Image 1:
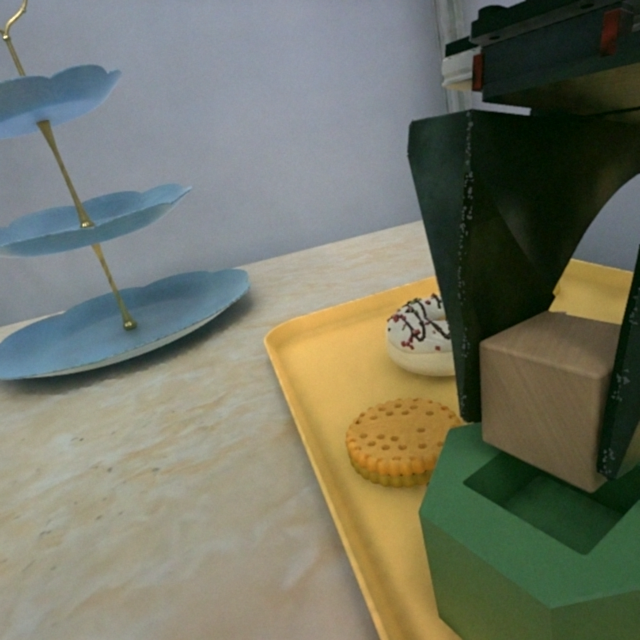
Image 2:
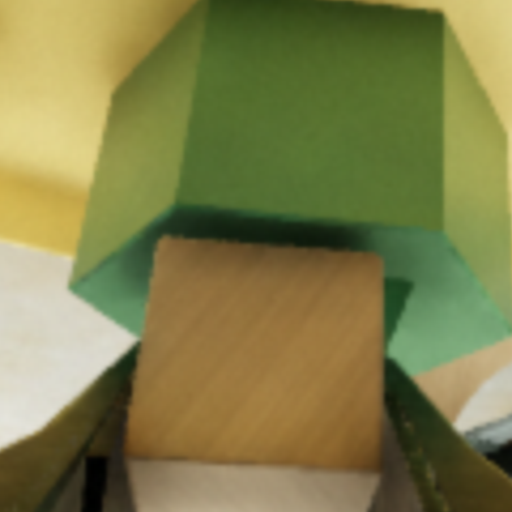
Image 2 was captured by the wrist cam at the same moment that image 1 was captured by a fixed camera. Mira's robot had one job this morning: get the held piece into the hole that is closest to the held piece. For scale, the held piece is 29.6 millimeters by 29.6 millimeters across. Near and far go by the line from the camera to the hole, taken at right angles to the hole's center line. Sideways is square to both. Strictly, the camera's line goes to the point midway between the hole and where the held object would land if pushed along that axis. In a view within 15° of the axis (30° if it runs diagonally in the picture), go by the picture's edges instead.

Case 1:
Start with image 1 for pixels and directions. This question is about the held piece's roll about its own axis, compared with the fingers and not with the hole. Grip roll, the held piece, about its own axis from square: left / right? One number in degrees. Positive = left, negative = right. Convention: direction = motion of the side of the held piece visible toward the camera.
+1

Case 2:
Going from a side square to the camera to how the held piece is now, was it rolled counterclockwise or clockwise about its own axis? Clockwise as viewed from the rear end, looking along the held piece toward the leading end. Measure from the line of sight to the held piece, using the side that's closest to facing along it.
Clockwise

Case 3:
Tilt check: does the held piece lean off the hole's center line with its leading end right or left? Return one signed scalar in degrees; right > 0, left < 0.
-4

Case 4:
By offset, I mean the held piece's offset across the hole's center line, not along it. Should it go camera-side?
Yes.

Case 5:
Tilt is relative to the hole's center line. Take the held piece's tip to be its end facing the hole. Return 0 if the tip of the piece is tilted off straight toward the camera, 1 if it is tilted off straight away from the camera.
0

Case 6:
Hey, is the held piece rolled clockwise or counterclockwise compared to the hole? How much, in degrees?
Counterclockwise, 1°
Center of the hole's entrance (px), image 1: (556, 479)
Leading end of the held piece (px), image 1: (564, 441)
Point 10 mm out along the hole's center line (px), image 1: (553, 445)
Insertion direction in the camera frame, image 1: [0.22, 0.91, 0.34]
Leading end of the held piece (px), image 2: (266, 298)
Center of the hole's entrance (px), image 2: (293, 315)
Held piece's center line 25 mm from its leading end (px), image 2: (252, 472)
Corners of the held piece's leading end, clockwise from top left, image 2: (157, 233), (383, 250), (358, 352), (166, 338)
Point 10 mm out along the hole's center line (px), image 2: (287, 377)
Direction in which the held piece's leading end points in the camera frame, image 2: [0.04, -0.78, 0.62]
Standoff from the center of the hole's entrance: 2.7 mm
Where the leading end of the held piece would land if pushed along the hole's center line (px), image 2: (268, 280)
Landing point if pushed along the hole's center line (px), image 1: (565, 449)
